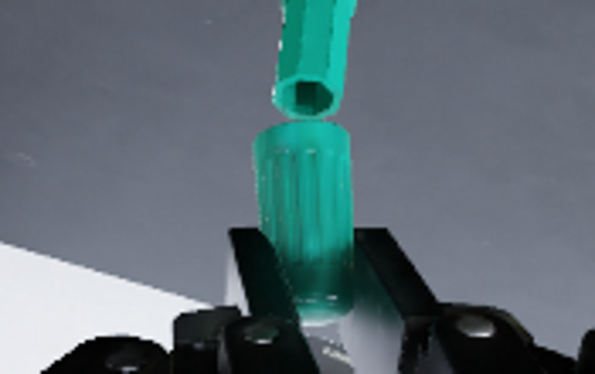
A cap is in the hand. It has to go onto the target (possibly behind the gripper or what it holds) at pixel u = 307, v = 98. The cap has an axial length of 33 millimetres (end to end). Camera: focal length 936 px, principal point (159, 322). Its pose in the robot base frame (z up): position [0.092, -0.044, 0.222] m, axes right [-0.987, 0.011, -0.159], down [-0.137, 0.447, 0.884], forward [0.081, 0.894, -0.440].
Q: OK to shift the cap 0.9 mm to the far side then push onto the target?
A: Not yet. That move goes the wrong way. Tilt the cap's back end 9° left and 12° to the near side, pivoting on its leading end. Move the cap 0.9 mm to the near side. Then guide it straight on.
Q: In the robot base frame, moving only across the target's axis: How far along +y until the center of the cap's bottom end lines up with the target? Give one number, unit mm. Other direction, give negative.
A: -0.9
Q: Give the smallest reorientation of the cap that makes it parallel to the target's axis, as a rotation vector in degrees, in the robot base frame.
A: [12, 10, 0]
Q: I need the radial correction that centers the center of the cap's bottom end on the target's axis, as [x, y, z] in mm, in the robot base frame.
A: [-0.3, -0.9, 0.0]
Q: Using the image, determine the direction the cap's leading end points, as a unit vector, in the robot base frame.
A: [0.17, -0.20, -0.96]
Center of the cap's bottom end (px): (300, 140)
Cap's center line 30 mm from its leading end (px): (310, 301)
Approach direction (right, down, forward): [0.16, -0.88, 0.44]
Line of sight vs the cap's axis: 65°
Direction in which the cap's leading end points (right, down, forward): [-0.02, -0.97, 0.25]
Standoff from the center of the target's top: 9.0 mm
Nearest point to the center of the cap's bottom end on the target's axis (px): (302, 137)
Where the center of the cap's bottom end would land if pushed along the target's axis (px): (304, 101)
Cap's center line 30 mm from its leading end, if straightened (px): (283, 285)
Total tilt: 16°
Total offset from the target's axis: 1.0 mm
